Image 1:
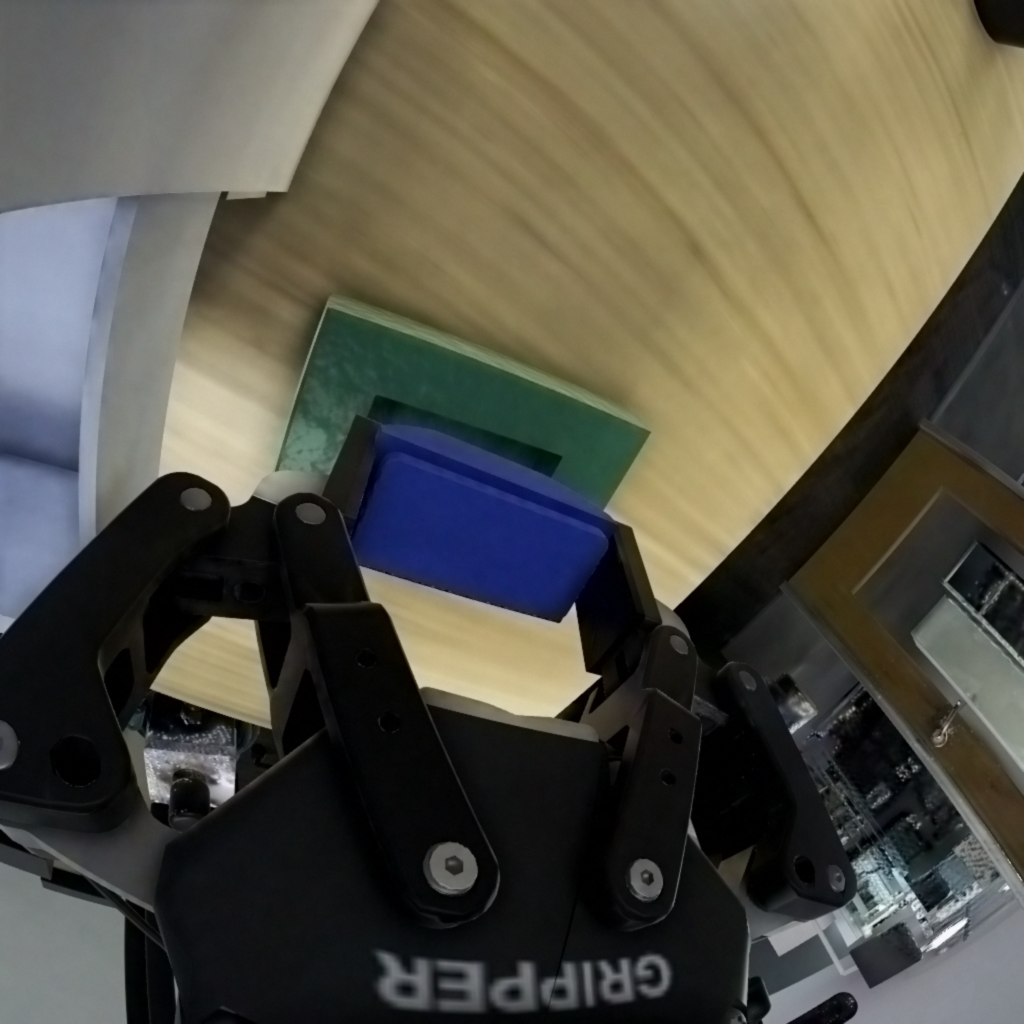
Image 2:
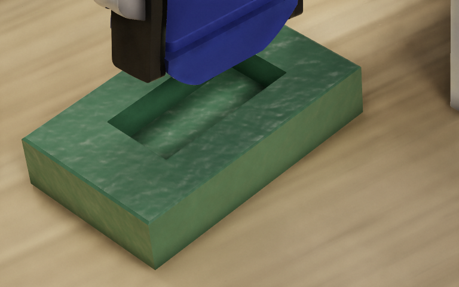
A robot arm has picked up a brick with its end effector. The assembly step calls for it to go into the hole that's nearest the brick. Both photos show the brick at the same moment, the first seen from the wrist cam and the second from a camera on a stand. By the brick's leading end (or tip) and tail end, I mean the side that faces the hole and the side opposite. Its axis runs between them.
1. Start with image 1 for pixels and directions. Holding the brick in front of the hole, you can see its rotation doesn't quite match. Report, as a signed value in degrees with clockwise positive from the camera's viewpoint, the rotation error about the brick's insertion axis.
+3 degrees
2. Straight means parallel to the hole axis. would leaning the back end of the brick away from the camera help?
yes
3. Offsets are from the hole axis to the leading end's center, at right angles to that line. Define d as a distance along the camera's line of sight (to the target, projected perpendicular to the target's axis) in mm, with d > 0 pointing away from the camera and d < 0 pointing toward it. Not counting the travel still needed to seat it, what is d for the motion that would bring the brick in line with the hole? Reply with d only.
4.3
